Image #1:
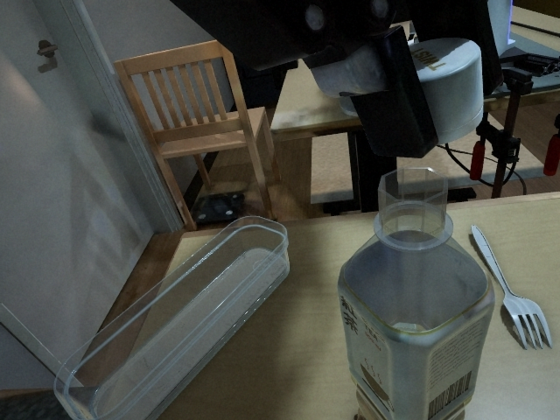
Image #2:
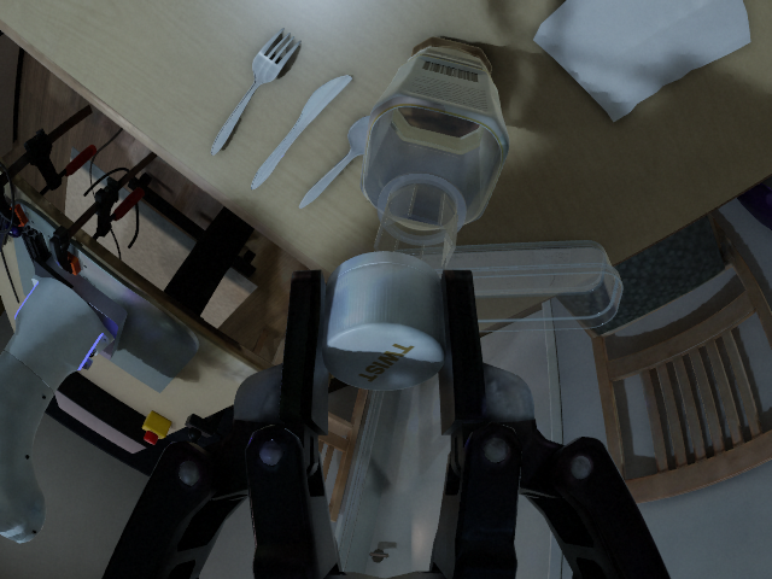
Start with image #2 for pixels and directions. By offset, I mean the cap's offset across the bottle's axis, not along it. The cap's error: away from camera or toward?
Toward the camera.

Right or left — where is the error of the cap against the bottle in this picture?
Left

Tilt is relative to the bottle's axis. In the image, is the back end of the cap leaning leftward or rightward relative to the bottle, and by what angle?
Rightward, 10°

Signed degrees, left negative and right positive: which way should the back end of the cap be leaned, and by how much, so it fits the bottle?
-10°
